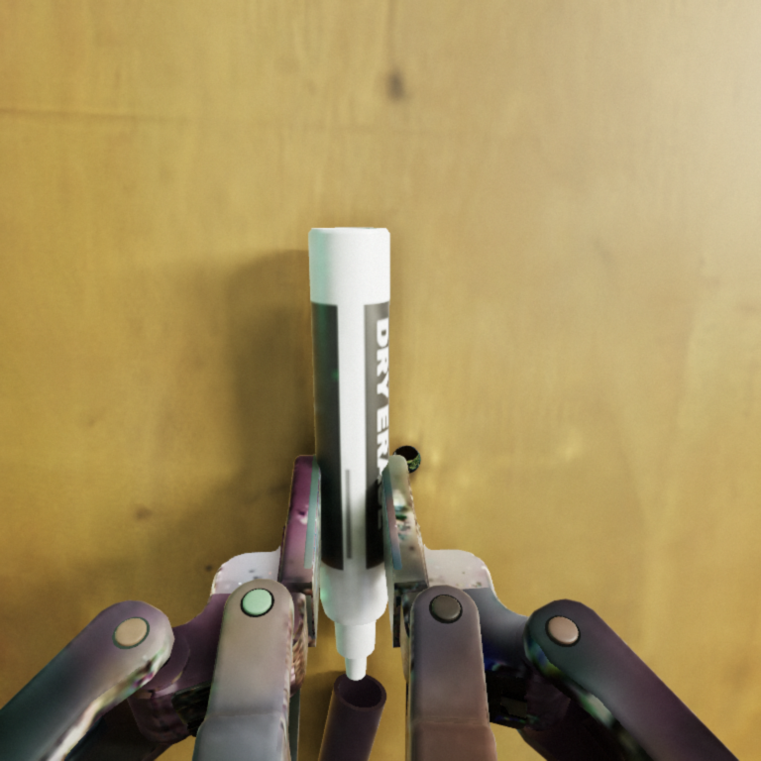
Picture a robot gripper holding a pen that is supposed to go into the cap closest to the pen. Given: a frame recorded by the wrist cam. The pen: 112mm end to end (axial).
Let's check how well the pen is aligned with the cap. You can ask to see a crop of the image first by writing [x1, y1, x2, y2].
[260, 550, 450, 740]
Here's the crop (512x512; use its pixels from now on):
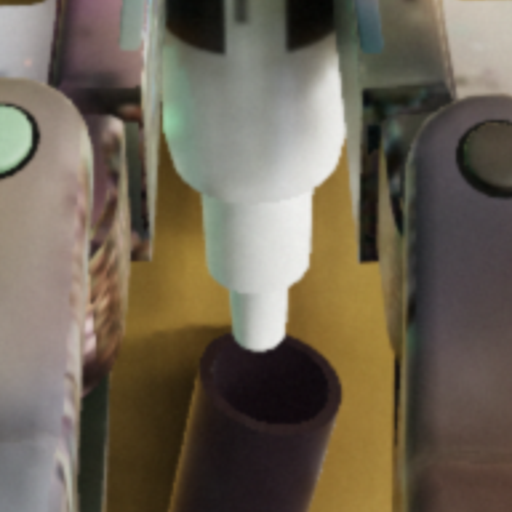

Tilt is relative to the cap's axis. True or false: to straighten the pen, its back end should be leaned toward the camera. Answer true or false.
false

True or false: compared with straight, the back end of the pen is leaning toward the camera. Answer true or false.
true

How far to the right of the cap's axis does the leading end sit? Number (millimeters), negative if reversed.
-2.2

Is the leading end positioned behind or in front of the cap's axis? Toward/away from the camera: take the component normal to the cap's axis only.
In front

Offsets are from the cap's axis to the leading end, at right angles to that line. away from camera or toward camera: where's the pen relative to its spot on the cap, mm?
toward camera, 1.5 mm

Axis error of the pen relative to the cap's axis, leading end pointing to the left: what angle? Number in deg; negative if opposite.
-12.2

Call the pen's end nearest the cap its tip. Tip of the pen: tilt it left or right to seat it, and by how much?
Left by 12.2°

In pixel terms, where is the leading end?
(259, 331)

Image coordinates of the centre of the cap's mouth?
(270, 379)

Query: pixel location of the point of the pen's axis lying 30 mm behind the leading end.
(254, 57)

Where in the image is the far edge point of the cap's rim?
(280, 341)

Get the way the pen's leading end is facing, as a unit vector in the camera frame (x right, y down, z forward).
[0.00, 0.96, 0.26]

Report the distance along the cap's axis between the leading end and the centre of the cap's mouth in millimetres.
5.8 mm

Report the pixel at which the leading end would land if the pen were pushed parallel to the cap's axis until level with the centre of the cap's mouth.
(246, 383)

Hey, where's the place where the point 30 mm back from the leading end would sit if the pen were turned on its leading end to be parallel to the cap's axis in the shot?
(328, 52)
